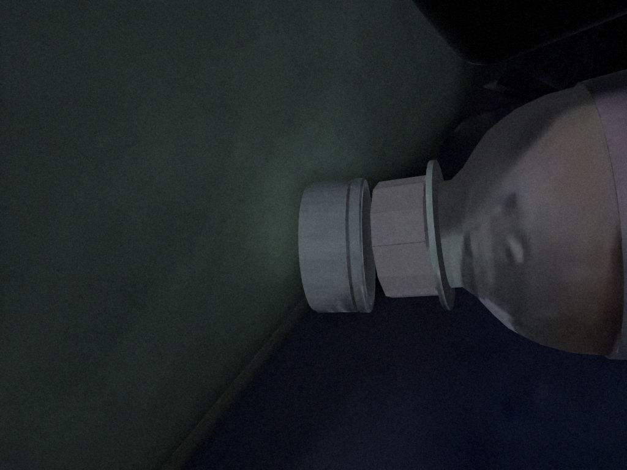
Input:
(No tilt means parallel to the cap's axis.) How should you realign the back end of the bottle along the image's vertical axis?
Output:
Tilt it down
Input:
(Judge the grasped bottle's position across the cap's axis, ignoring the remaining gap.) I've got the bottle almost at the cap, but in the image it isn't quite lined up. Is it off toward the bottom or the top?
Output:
top
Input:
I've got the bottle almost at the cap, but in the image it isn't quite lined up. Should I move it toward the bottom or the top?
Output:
bottom
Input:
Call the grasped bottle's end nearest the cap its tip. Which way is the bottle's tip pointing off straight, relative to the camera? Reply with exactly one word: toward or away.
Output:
away
